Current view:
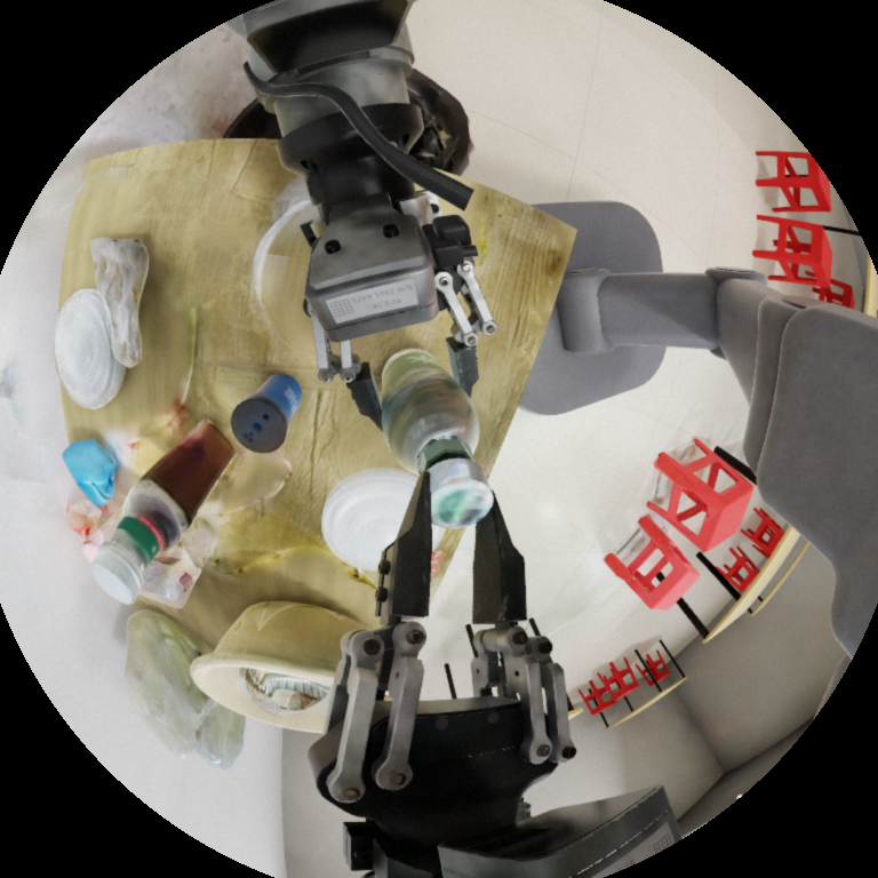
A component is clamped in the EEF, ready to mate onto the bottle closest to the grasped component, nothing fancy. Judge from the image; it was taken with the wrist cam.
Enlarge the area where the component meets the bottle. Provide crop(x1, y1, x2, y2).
crop(380, 420, 500, 540)
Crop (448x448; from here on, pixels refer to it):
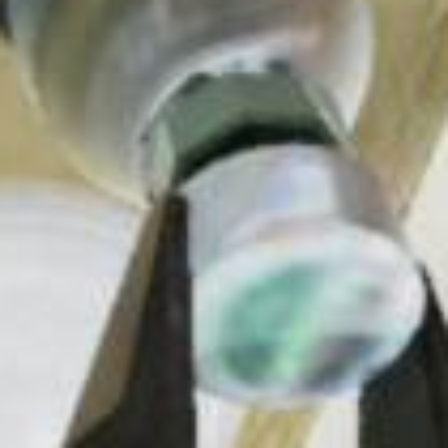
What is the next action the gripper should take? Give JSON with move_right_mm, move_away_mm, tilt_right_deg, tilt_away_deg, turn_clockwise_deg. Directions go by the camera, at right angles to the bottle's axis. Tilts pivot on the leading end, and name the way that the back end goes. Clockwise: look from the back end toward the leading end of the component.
{"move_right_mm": 0.2, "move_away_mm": -3.1, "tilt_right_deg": 7, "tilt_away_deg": -9, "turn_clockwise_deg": 0}
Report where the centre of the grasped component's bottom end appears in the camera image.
(276, 239)
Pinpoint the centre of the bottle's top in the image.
(263, 201)
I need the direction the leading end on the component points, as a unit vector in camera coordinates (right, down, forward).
[-0.11, -0.59, 0.80]
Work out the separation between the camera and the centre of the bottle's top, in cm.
14.5 cm
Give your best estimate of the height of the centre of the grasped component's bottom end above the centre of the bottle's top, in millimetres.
3.9 mm
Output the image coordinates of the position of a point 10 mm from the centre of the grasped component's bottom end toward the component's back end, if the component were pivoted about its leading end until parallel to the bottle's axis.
(295, 287)
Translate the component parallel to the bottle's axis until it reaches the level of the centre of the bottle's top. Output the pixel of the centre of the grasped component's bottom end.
(269, 221)
